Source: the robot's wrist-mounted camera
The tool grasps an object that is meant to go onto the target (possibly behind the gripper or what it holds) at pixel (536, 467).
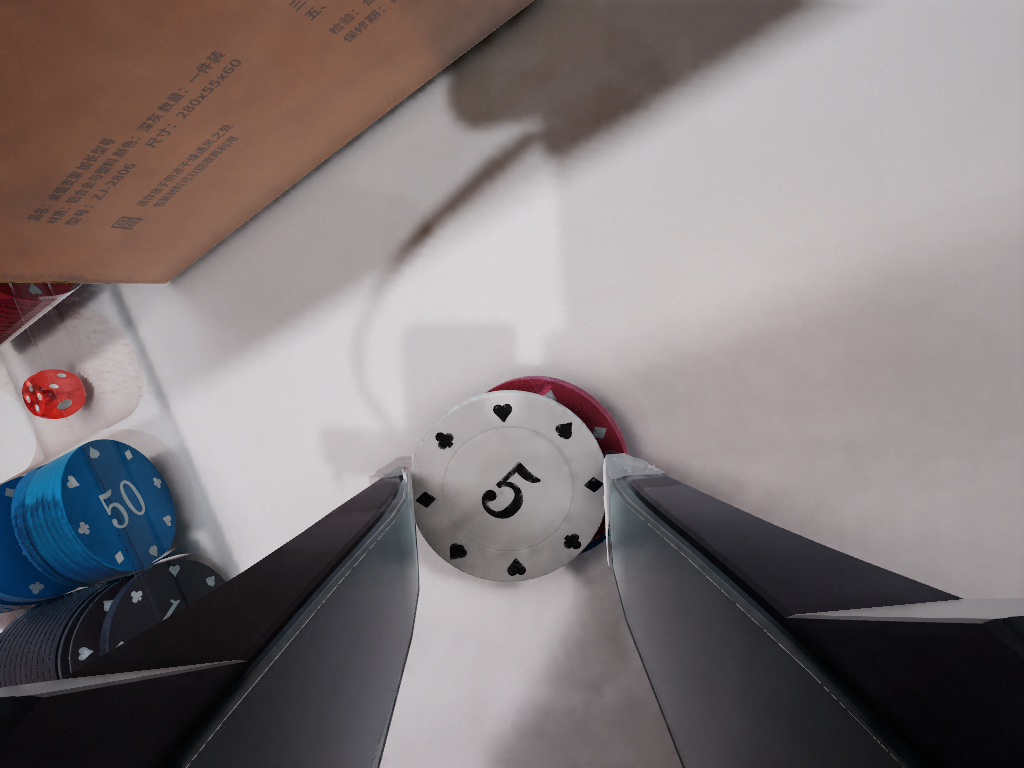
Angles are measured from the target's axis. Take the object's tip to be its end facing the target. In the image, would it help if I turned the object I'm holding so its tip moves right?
Yes
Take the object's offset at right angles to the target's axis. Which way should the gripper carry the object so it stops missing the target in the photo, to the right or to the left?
It should carry it to the right.
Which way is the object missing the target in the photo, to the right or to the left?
It's missing it to the left.
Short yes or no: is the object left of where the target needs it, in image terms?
Yes
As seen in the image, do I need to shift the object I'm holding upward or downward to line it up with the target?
upward
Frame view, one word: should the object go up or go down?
up
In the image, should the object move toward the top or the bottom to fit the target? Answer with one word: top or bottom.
top
